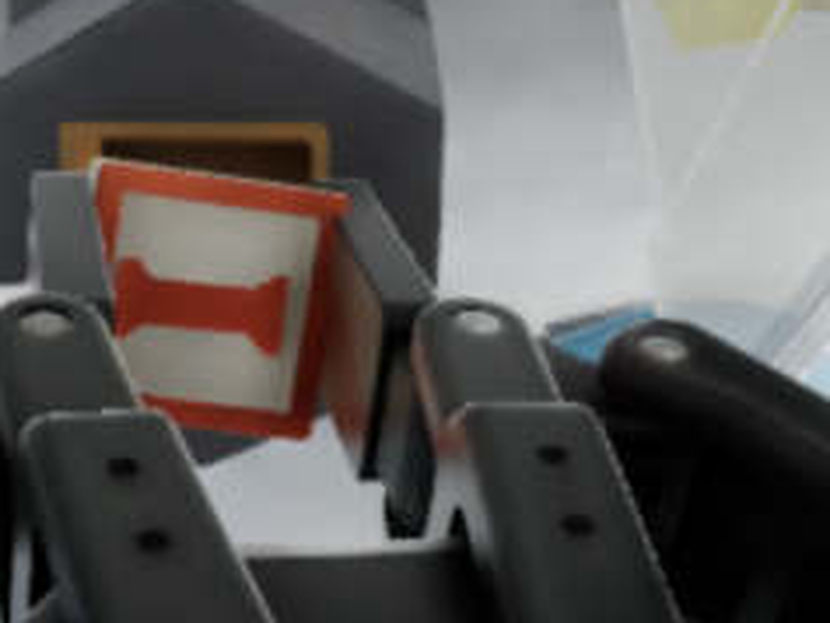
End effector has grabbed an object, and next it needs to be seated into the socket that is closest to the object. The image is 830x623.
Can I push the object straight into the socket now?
Not yet. Swing the object's rear end 7 deg left and 27 deg away from the camera, pivoting on its leading end. Roll it 10 deg counterclockwise, as seen from its rear end. Then guide it straight in.
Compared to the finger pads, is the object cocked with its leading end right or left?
Right
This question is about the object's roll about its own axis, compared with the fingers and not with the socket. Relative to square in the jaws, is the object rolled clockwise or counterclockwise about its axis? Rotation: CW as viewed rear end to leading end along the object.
Clockwise
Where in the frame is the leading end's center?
x=182, y=279
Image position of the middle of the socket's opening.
x=195, y=244
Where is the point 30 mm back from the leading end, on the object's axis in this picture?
x=207, y=299
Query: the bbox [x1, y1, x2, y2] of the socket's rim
[72, 137, 311, 345]
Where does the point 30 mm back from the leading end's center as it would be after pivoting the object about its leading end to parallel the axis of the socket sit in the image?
x=149, y=399
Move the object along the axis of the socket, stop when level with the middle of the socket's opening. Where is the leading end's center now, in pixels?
x=191, y=244
